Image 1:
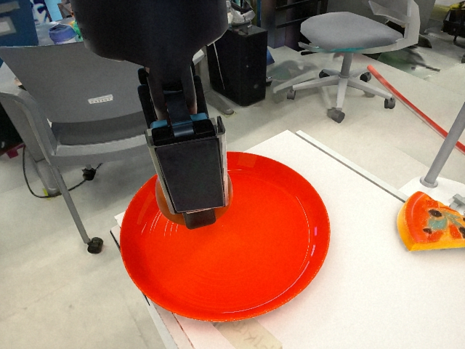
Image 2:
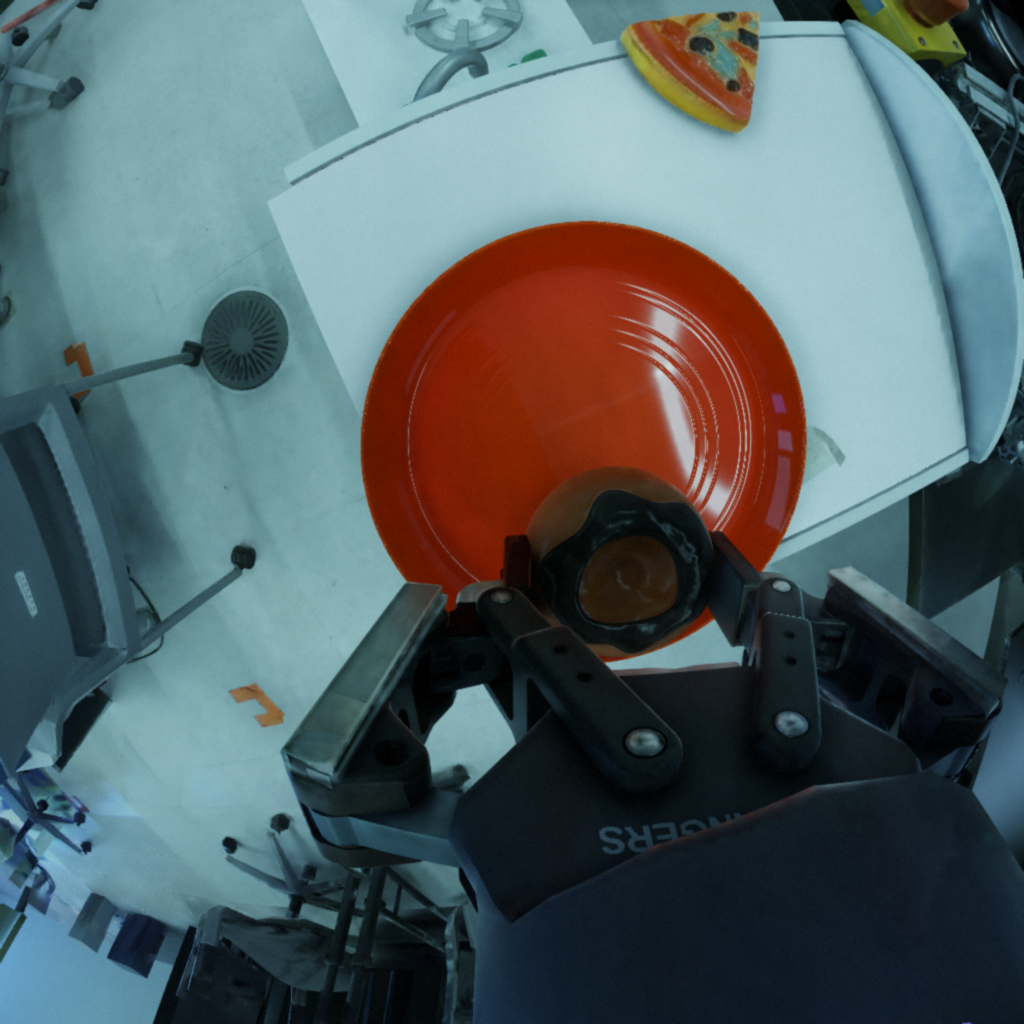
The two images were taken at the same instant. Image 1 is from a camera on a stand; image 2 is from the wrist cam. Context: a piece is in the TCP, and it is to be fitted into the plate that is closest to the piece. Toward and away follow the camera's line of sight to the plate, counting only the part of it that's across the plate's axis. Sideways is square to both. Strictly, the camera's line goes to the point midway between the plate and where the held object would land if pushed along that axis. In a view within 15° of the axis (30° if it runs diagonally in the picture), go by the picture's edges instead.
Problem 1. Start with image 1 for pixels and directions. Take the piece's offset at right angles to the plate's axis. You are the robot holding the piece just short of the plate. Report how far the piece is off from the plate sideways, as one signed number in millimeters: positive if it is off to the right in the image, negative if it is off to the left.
-24 mm
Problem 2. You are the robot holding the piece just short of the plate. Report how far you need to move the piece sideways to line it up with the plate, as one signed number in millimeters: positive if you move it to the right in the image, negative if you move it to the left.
+24 mm
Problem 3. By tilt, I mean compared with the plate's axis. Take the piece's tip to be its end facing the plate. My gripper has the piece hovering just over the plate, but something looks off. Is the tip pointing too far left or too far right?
Too far left.
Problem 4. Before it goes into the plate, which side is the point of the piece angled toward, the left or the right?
It's angled toward the left.
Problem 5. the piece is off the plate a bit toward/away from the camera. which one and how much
toward, 2 mm
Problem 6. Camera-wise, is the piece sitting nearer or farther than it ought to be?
nearer
